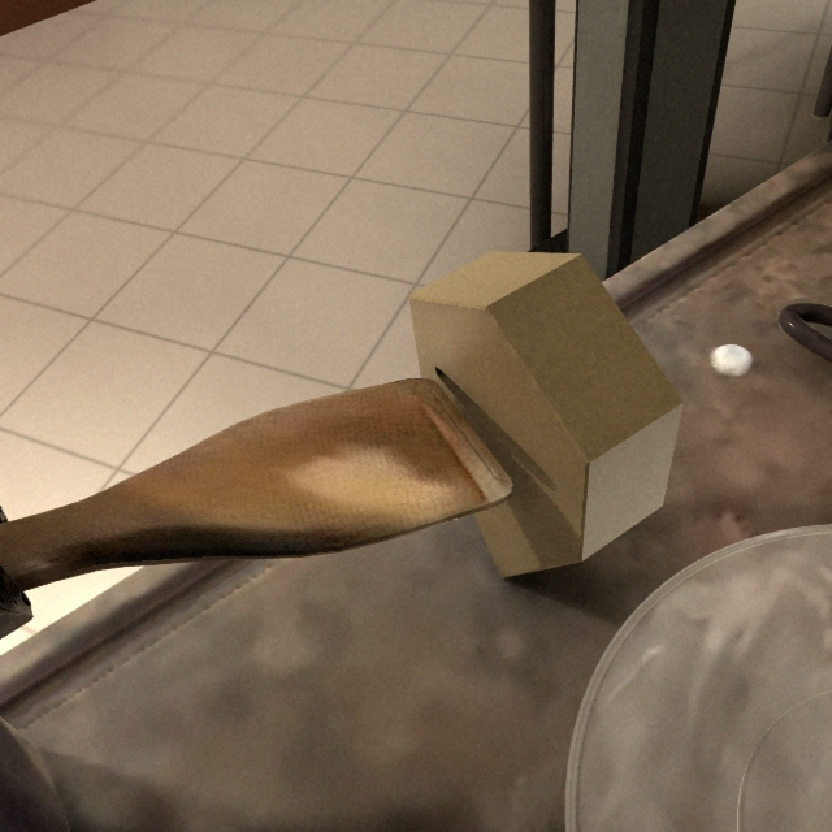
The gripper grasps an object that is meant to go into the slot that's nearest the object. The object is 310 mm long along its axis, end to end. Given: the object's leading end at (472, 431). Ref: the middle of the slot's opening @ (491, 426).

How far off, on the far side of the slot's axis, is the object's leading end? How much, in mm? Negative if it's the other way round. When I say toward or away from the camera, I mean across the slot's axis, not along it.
-0.6

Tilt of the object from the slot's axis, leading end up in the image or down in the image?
Down

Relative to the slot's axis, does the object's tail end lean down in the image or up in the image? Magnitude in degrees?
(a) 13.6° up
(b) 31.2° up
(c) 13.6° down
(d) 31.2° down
a

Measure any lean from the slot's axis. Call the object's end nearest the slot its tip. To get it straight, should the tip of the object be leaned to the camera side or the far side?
Lean it 9.0° to the camera side.

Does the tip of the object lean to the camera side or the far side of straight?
It leans to the far side, by 9.0°.
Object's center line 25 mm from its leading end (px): (403, 450)
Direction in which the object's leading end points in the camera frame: [0.88, -0.23, 0.42]
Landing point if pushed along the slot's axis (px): (489, 421)
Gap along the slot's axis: 6.9 mm
